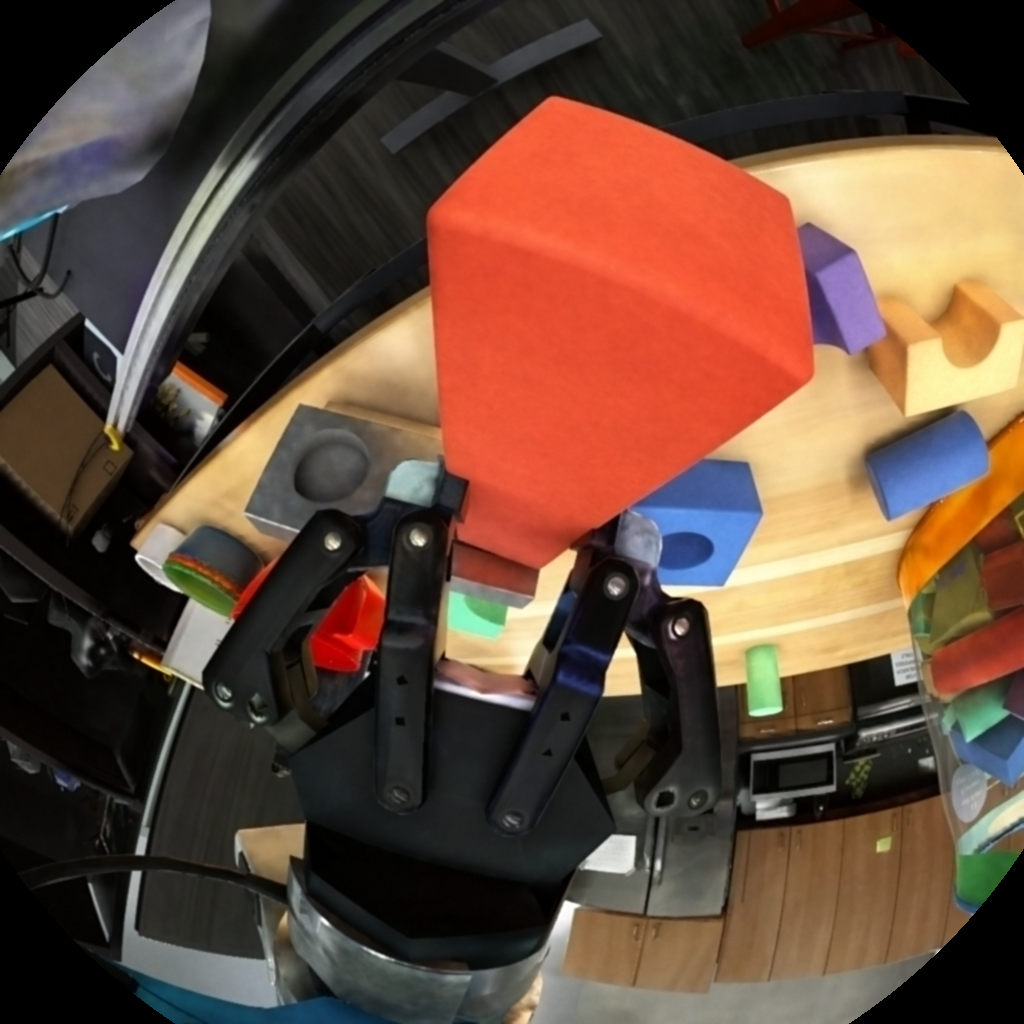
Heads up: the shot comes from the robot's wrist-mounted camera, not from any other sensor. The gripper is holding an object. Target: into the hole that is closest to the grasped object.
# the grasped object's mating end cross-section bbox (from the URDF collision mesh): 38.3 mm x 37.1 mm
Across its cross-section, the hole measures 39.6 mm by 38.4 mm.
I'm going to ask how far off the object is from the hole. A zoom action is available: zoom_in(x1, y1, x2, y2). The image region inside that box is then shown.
zoom_in(340, 160, 840, 660)
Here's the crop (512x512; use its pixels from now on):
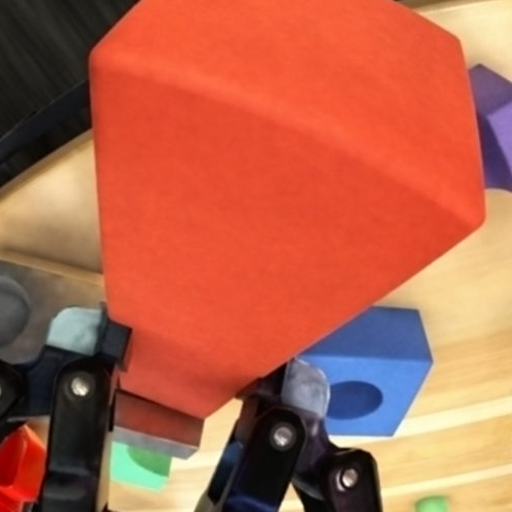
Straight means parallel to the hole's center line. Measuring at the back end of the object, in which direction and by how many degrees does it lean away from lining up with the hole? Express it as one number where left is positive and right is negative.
+2.0°
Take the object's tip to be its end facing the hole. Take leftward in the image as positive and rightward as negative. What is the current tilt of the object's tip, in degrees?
-2.0°
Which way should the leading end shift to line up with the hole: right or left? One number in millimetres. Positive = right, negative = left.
-20.7
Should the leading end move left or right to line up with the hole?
Left
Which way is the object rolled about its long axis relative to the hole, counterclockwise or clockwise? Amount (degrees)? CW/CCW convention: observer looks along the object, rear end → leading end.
6.4° clockwise
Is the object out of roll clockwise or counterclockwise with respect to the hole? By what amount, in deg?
6.4° clockwise
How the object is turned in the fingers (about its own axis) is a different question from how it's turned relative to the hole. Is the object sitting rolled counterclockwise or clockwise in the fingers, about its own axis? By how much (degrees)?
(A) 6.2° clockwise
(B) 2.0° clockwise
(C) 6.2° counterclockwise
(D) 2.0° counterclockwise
A
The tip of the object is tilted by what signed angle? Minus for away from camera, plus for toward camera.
-11.5°
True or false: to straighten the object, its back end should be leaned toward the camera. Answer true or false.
false
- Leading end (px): (178, 361)
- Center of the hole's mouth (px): (129, 350)
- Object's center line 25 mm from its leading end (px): (186, 345)
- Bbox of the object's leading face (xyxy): [119, 305, 234, 420]
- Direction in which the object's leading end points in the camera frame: [-0.11, 0.24, 0.97]
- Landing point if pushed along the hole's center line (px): (176, 366)
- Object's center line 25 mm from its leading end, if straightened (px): (192, 334)
